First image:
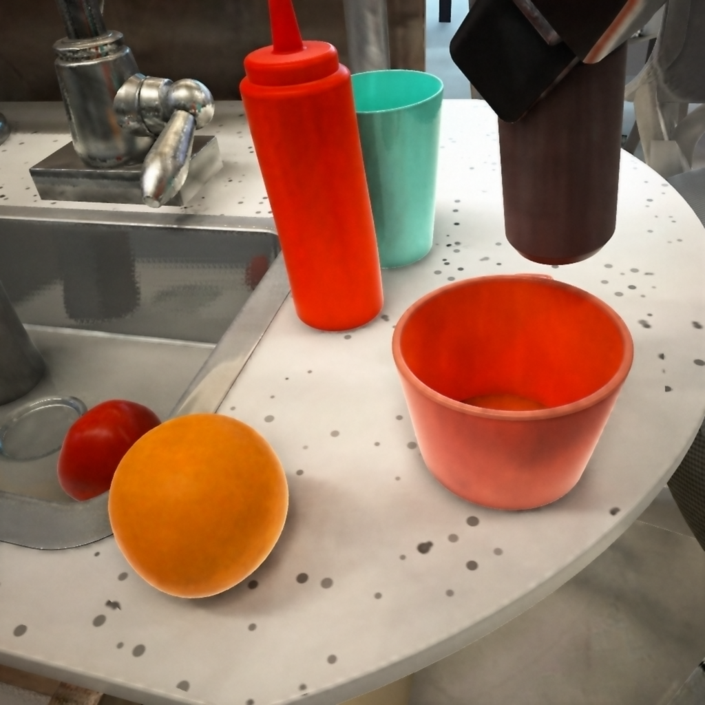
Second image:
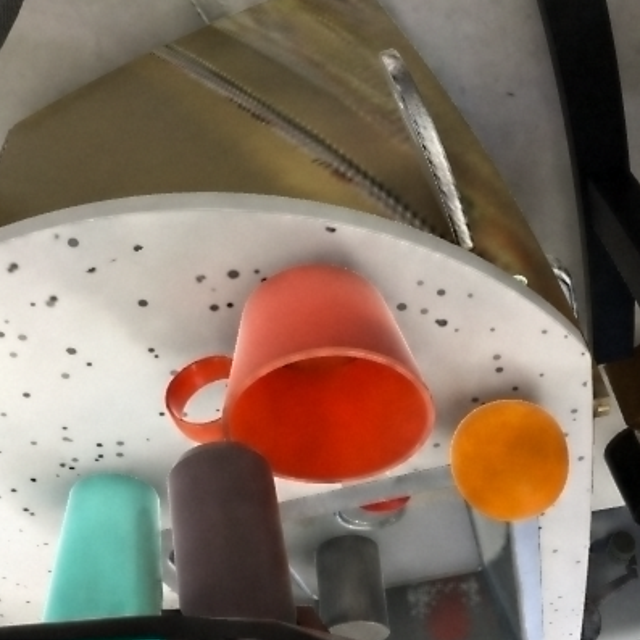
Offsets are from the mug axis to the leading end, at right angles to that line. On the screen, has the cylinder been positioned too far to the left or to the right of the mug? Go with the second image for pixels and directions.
It has been positioned too far to the left.
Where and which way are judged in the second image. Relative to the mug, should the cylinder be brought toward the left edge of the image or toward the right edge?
It should be brought toward the right edge.
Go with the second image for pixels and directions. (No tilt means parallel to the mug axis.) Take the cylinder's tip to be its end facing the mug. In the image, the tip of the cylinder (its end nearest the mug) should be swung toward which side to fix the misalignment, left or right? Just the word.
right
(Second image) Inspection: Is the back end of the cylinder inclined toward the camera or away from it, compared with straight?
The back end is inclined 4° away from the camera.
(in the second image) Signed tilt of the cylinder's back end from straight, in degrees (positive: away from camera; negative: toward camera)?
+4°
